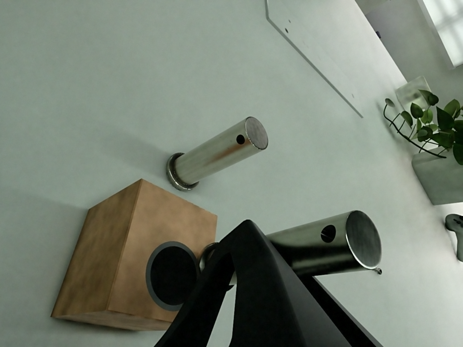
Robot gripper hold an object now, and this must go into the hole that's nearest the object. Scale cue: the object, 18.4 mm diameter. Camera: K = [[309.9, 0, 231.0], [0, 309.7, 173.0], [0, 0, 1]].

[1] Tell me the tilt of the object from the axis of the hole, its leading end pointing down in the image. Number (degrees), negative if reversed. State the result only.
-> 0
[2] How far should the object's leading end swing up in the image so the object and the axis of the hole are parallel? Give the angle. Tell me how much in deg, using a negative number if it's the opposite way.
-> 0
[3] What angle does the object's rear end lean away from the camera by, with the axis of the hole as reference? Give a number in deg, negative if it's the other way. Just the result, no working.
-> -12
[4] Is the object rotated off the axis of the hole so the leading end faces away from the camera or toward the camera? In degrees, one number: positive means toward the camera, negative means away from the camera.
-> -12
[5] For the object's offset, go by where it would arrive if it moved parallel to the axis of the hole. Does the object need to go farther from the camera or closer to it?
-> Closer to the camera, by 10 mm.
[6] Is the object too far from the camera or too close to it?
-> Too far from the camera, by 10 mm.
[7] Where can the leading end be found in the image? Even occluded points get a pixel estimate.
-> (216, 267)
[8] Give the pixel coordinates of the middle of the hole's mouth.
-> (175, 274)
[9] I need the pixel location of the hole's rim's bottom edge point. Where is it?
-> (179, 304)
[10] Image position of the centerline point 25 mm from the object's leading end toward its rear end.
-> (258, 259)
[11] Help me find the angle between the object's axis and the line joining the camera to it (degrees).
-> 33 deg
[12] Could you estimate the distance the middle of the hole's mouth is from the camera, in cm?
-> 12.6 cm
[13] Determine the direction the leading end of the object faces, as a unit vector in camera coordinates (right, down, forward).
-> [-0.57, 0.33, 0.75]
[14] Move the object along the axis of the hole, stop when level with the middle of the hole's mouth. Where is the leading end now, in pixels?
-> (194, 271)
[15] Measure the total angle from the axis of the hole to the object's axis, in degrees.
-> 12 deg
